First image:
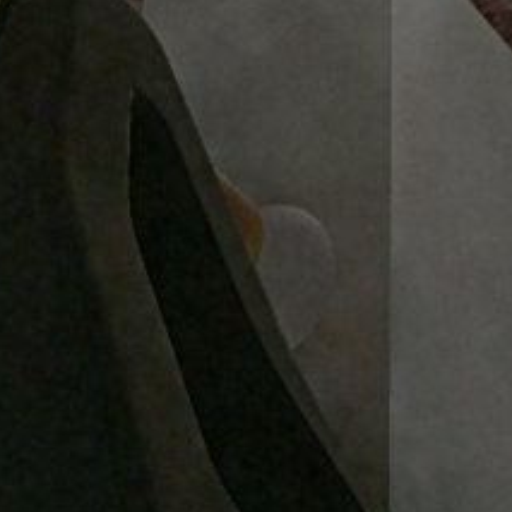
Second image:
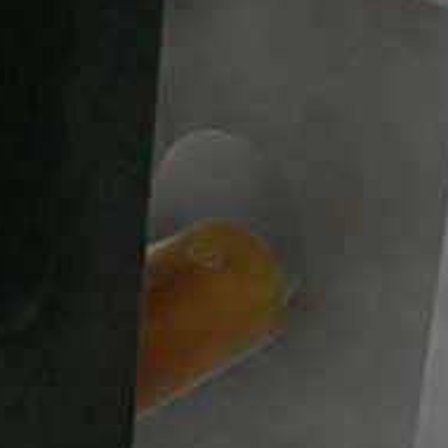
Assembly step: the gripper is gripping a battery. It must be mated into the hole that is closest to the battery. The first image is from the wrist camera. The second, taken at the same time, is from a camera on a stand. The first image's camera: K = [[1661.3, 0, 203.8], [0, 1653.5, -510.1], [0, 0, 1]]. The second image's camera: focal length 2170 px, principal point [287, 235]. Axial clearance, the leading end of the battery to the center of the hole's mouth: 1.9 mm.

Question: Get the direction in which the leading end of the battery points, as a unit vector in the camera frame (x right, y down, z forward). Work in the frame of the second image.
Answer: [0.61, -0.32, 0.72]

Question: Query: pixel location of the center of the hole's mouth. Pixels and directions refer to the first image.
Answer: [267, 280]

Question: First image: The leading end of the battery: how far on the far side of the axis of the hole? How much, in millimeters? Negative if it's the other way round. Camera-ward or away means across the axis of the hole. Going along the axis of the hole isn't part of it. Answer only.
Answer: 4.2

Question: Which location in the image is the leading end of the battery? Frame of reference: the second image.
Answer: [244, 278]

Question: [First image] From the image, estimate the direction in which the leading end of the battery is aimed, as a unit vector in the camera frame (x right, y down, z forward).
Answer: [0.51, 0.69, 0.52]

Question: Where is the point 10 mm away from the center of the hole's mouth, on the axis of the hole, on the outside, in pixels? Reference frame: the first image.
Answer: [217, 239]

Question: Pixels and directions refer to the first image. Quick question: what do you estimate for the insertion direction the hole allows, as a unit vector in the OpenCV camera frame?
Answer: [0.50, 0.66, 0.57]

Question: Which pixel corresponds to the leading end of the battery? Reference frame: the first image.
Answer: [228, 252]

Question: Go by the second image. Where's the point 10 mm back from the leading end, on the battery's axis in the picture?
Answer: [153, 325]

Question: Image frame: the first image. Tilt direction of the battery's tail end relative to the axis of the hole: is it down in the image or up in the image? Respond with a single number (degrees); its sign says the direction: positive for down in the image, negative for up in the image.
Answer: -1.8

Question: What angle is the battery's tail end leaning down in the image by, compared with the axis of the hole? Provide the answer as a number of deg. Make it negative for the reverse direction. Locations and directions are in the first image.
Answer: -1.8

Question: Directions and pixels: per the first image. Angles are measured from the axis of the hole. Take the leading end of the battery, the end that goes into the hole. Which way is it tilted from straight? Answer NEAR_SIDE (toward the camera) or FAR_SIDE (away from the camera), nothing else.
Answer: NEAR_SIDE

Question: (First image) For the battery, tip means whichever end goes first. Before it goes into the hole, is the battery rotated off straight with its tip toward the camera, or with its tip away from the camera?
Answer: It's rotated with its tip toward the camera.

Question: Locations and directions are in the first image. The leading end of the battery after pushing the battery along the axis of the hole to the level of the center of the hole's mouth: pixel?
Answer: [237, 260]

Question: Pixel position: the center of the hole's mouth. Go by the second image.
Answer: [226, 226]

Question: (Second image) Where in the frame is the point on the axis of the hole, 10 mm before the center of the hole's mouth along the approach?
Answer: [135, 263]

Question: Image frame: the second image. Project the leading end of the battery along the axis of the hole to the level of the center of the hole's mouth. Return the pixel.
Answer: [260, 271]

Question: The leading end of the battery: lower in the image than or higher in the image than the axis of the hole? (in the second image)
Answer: Lower

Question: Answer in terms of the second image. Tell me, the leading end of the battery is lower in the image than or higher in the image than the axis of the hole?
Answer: Lower

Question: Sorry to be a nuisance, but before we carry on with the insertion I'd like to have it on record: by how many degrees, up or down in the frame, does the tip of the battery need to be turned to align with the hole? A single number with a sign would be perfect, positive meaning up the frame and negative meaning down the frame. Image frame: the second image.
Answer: -3.1°

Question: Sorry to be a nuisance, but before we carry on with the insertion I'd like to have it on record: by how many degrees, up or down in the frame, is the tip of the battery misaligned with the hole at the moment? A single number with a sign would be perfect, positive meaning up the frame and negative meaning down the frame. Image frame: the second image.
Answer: +3.1°

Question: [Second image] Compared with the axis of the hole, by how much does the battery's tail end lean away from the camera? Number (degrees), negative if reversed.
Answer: 1.0
